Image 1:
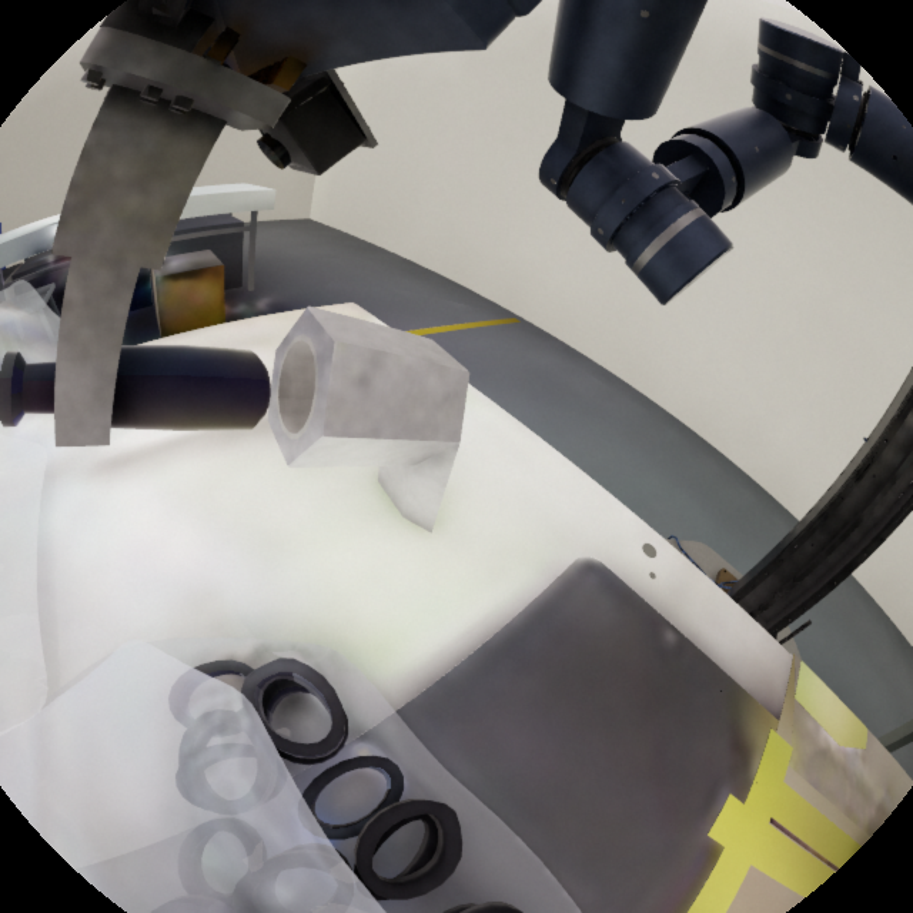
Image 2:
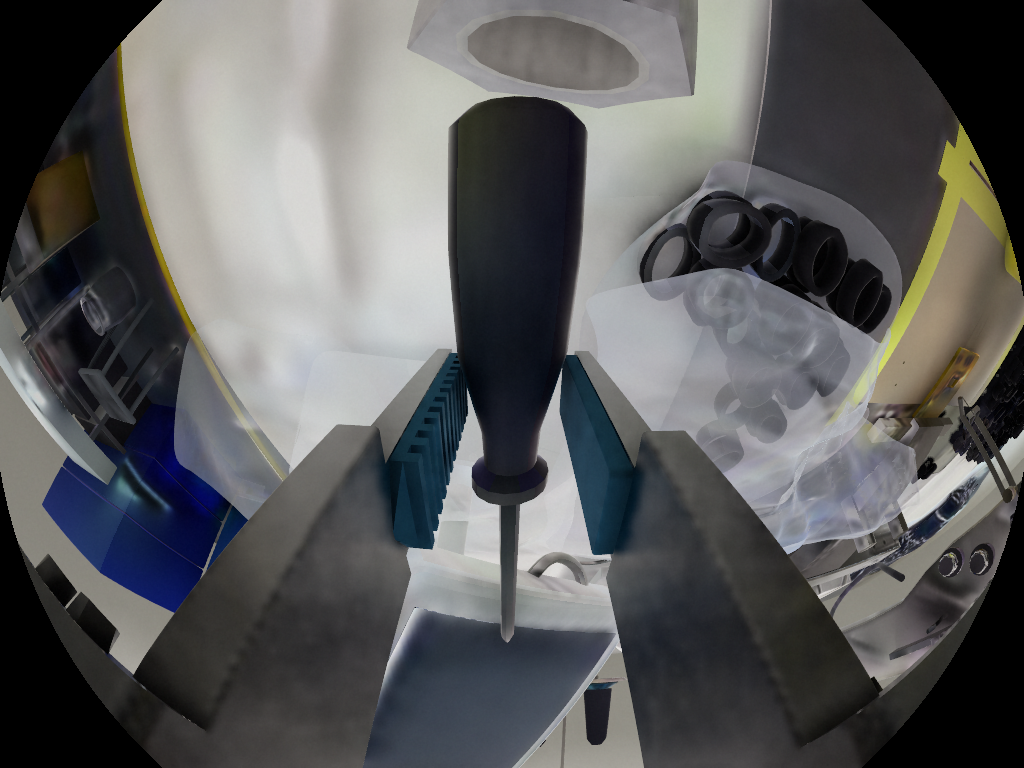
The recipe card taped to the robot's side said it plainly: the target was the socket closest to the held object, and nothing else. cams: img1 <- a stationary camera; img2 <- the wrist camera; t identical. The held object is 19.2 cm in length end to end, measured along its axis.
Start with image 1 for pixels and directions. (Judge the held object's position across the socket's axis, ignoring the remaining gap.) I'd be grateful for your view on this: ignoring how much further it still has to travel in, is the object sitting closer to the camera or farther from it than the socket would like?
farther
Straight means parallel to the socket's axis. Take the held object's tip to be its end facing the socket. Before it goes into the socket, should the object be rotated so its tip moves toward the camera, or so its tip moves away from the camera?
It should be rotated so its tip moves toward the camera.
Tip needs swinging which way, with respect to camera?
Toward the camera.
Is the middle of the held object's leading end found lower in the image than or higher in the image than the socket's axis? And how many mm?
lower, 3.0 mm
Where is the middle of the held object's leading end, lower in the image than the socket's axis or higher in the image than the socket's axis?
lower
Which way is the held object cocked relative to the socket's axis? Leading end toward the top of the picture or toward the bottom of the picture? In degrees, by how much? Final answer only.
up, 2.7°
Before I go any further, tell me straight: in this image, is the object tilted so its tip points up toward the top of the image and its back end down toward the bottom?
Yes
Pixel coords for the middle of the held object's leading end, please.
(259, 391)
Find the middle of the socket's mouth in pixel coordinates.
(295, 386)
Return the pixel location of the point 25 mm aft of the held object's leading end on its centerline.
(193, 389)
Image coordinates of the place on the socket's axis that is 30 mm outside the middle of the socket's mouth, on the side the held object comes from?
(214, 378)
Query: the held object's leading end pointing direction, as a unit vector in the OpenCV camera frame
[0.58, -0.06, 0.81]
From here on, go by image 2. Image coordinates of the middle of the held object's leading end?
(521, 111)
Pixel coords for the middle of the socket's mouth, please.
(554, 58)
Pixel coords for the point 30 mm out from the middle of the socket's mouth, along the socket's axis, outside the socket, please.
(533, 195)
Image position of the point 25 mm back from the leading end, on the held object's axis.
(519, 224)
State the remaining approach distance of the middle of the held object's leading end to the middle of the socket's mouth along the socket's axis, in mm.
11.1 mm
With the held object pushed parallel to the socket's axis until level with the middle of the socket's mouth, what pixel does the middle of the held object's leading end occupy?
(528, 66)
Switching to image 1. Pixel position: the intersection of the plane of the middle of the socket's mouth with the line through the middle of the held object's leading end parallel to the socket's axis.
(286, 393)
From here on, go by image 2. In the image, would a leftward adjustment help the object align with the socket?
No
